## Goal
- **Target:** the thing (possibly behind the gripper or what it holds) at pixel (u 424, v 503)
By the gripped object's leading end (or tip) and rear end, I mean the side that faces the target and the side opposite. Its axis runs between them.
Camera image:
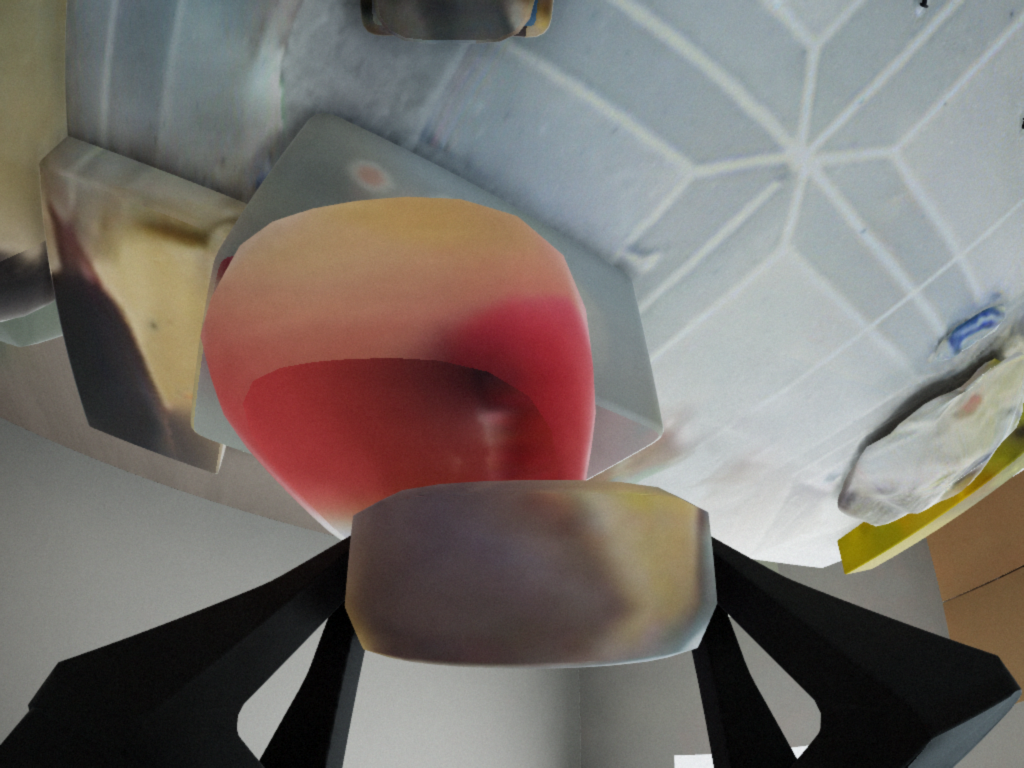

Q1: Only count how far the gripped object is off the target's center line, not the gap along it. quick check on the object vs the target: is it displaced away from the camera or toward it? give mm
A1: away from the camera, 1.3 mm
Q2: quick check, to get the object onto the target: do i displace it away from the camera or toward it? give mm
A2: toward the camera, 1.3 mm
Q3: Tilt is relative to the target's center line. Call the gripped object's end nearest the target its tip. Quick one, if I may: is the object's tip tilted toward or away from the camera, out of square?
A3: Toward
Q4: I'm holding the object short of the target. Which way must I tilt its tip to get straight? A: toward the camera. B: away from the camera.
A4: B
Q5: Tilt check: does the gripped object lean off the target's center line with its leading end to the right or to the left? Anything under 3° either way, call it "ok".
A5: ok
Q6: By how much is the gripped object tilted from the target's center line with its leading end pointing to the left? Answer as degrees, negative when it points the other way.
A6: 0
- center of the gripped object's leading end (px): (527, 547)
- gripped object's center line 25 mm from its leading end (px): (527, 642)
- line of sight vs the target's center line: 68°
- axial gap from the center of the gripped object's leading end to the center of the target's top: 10.9 mm
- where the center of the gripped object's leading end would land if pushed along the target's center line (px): (527, 510)
